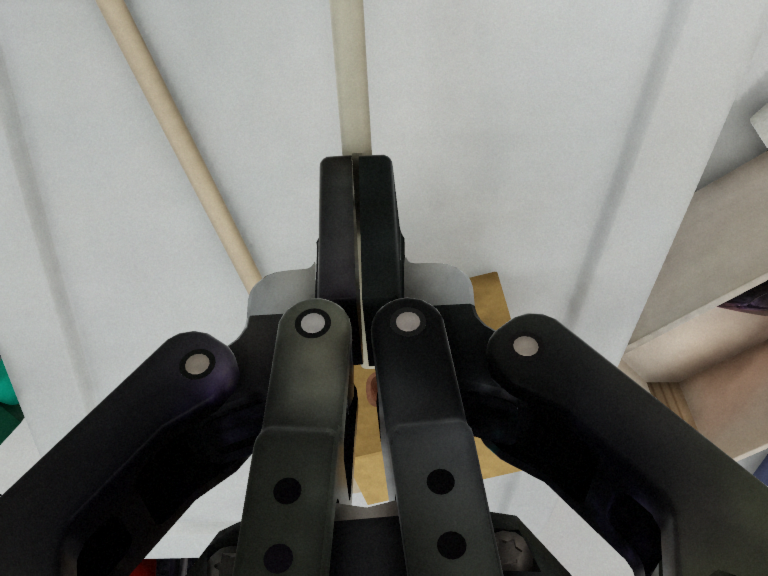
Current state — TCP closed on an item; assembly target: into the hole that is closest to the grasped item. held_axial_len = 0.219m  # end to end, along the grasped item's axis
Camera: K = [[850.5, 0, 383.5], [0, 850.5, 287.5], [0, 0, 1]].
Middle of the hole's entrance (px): (388, 386)
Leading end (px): (371, 360)
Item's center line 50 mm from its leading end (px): (361, 211)
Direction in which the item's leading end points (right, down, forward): [0.03, 0.70, 0.72]
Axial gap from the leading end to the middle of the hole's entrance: 22.3 mm
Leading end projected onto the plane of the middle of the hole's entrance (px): (391, 409)
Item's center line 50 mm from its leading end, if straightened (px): (316, 219)
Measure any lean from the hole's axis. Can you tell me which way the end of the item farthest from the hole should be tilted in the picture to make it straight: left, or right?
Left
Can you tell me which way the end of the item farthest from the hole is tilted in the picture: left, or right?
Right
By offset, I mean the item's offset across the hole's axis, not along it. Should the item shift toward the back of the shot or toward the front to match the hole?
Toward the back
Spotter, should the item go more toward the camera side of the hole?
No
